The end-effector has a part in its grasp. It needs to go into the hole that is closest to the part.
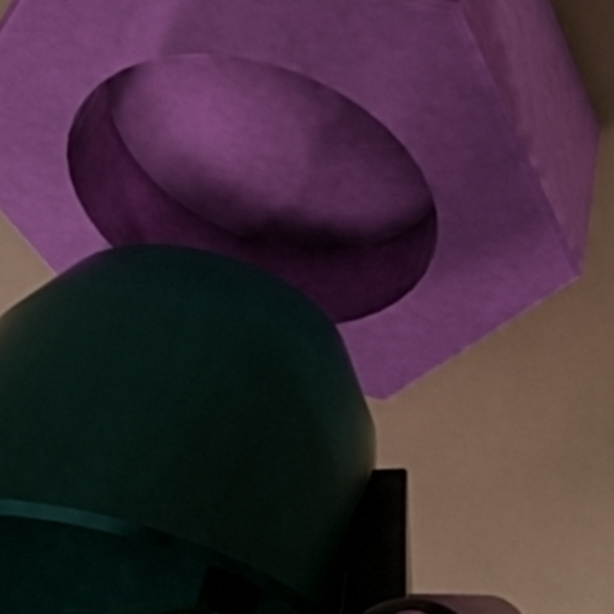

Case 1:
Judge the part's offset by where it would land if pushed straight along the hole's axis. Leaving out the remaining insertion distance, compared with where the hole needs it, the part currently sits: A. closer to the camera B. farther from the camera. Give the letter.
B
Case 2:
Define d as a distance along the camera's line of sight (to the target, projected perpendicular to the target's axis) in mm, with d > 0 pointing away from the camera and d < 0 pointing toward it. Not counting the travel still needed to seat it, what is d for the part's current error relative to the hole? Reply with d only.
6.7
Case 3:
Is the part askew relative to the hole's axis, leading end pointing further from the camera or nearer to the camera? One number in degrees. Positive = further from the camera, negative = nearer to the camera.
-1
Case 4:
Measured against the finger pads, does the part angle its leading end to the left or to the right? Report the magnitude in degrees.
Right, 10 degrees
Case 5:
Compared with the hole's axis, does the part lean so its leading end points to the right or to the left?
Left
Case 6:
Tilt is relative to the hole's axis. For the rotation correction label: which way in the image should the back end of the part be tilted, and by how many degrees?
Left, 2°
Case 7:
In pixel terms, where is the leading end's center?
[201, 342]
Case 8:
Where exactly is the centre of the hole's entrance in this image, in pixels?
[250, 205]
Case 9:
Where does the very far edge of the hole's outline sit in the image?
[210, 309]
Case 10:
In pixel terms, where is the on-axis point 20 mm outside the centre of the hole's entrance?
[212, 304]
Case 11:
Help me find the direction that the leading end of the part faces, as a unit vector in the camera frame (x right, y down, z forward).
[0.17, -0.76, 0.62]
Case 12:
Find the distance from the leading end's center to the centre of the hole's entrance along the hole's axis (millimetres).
22.2 mm
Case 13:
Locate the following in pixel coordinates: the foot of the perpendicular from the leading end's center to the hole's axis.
[207, 316]
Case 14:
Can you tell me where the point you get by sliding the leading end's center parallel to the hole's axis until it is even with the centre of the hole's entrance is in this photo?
[242, 232]
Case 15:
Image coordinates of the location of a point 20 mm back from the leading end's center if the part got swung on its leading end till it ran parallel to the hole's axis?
[157, 458]
